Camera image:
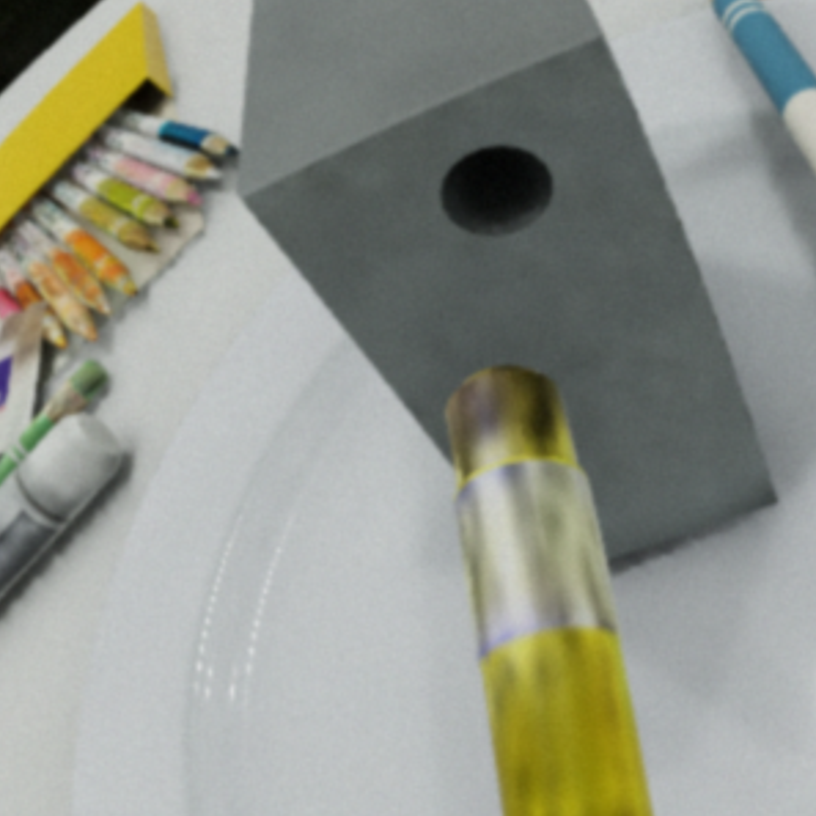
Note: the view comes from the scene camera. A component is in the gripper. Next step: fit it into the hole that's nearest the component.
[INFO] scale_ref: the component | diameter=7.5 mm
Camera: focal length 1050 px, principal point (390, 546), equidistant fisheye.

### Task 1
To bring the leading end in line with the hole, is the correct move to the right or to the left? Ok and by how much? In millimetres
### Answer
2.5 mm right
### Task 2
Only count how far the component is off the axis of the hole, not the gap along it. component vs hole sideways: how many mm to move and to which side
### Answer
2.5 mm, right
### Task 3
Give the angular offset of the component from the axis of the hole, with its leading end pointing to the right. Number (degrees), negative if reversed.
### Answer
-1
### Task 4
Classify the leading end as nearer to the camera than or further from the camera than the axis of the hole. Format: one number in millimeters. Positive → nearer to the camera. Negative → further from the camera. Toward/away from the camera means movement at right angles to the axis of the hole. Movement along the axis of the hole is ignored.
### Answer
4.8
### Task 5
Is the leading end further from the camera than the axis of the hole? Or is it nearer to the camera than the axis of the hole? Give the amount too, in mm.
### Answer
4.8 mm nearer
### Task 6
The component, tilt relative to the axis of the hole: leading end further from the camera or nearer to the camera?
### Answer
nearer
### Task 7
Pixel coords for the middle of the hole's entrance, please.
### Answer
(497, 192)
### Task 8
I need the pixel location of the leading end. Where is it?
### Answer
(500, 392)
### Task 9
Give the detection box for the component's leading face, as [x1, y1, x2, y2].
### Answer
[443, 356, 558, 426]
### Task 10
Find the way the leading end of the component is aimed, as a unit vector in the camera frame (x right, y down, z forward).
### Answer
[-0.10, -0.88, 0.47]
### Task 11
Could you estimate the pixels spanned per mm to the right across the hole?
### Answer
12.7
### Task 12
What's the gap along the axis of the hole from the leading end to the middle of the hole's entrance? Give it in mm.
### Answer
25.4 mm
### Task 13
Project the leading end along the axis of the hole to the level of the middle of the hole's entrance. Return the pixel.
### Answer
(454, 149)
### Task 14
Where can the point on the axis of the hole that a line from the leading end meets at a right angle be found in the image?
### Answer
(551, 436)
